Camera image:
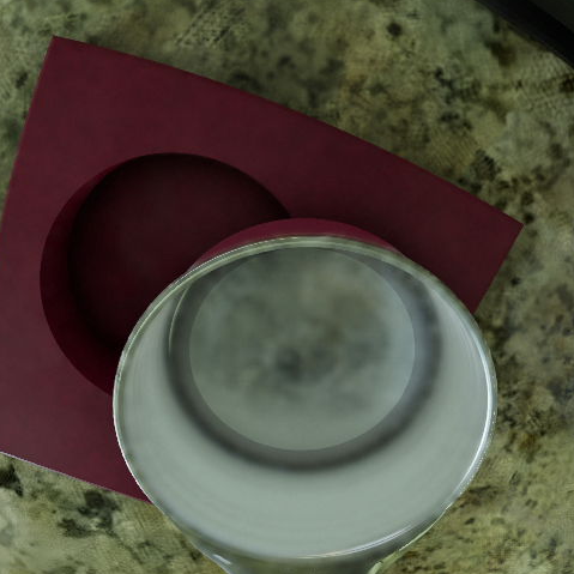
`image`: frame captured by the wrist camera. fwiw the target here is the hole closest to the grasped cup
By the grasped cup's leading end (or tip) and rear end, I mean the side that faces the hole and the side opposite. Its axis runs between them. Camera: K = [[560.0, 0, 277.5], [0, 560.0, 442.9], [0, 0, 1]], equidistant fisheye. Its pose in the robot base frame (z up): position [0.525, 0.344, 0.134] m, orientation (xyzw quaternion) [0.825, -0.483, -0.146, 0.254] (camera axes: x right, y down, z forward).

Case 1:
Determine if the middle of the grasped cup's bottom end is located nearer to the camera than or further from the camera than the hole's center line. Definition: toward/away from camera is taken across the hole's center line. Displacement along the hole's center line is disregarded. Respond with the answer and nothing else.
further
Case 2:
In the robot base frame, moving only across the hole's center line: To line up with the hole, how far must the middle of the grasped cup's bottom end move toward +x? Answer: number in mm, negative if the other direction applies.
-5.0
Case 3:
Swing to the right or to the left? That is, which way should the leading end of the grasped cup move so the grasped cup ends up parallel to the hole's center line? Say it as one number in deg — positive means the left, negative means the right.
+1
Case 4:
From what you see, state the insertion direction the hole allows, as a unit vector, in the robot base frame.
[0.00, 0.00, -1.00]
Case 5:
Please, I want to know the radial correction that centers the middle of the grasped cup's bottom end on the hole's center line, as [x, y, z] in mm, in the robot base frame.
[-5.0, 27.4, 0.0]
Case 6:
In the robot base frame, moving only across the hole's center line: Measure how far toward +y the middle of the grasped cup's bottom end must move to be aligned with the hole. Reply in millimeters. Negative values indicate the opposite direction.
+27.4
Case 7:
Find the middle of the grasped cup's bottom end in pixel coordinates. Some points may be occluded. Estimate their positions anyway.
(302, 356)
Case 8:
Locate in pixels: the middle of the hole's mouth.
(171, 293)
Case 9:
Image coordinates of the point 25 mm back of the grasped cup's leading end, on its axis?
(307, 429)
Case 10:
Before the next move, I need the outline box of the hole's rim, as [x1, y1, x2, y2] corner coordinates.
[40, 152, 311, 413]
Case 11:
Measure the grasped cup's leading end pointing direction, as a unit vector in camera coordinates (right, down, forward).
[0.01, -0.58, 0.82]
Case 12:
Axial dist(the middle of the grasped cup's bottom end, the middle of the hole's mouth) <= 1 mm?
no
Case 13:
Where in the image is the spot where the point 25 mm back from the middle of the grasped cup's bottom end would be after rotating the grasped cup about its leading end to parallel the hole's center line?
(309, 426)
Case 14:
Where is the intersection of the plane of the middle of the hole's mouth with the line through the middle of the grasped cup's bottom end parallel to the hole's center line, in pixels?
(300, 332)
